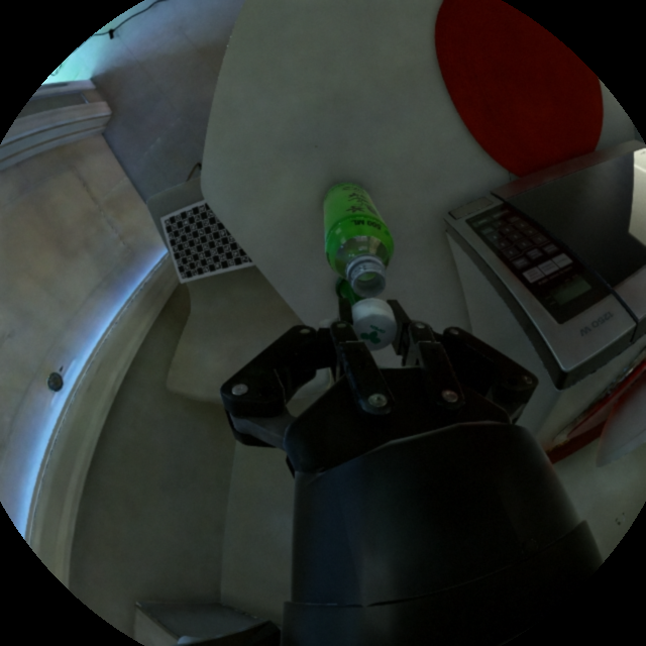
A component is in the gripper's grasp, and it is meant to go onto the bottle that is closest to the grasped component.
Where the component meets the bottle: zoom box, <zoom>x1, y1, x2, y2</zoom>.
<zoom>300, 260, 410, 370</zoom>
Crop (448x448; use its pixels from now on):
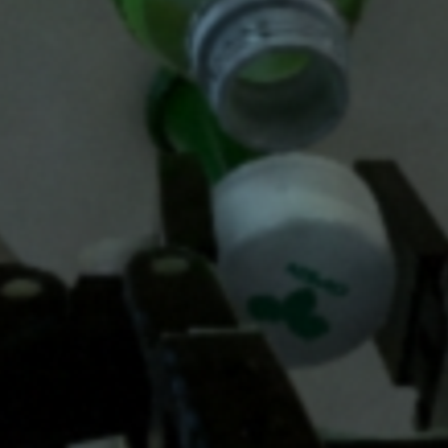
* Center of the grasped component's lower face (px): (285, 229)
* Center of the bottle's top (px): (283, 101)
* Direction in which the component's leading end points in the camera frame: [0.01, -0.61, 0.79]
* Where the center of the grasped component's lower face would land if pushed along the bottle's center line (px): (257, 97)
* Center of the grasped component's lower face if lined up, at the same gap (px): (315, 232)

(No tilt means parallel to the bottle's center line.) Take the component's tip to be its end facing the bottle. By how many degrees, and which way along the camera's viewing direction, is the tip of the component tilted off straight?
6.4° away from the camera
